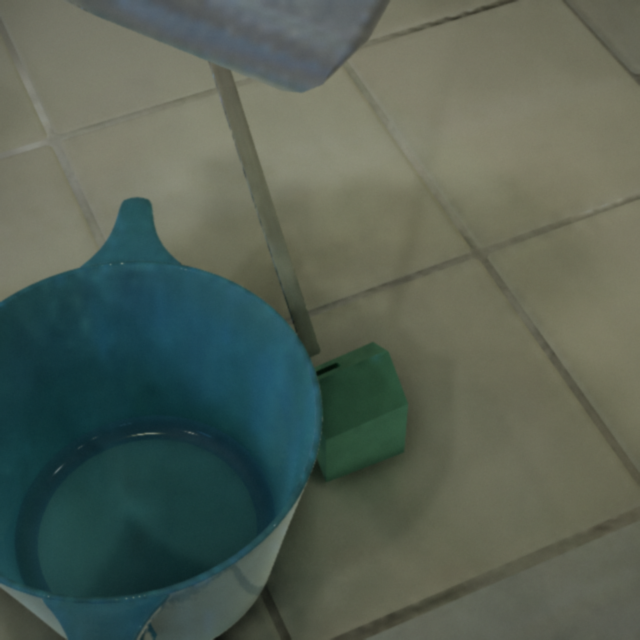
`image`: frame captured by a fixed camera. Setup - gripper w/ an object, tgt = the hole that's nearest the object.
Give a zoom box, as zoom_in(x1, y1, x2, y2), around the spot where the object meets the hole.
zoom_in(230, 260, 390, 420)
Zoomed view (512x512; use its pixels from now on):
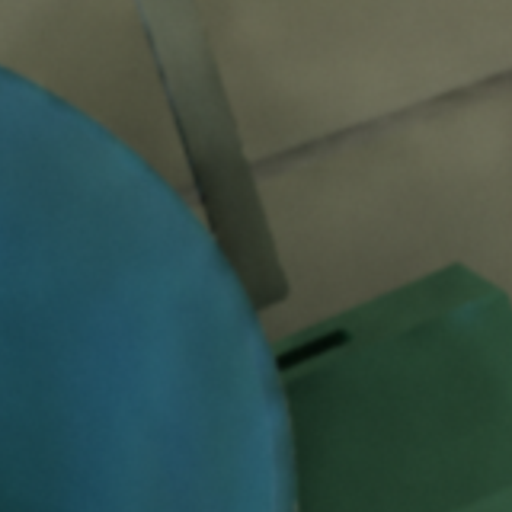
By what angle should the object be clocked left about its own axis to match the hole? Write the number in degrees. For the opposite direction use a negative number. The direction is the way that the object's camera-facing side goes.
+7
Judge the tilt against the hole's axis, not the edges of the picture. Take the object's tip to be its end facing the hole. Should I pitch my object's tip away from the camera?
No.
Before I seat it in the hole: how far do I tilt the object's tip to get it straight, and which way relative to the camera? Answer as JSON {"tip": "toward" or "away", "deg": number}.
{"tip": "toward", "deg": 7}
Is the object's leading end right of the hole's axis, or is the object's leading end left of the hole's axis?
Left
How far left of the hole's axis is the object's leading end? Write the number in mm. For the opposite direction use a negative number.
+1.6
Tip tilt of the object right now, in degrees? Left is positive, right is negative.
+4°
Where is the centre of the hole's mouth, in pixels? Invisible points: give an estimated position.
(303, 352)
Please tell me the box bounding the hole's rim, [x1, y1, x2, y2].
[251, 327, 356, 378]
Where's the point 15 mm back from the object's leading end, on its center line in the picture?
(216, 148)
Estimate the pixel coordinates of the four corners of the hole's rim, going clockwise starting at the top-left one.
(251, 367), (342, 327), (356, 338), (264, 378)
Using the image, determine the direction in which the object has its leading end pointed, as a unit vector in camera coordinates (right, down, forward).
[0.28, 0.90, 0.34]
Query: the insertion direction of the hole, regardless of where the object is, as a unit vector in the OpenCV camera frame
[0.35, 0.91, 0.22]
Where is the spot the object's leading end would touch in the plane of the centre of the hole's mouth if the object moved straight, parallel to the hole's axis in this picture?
(287, 361)
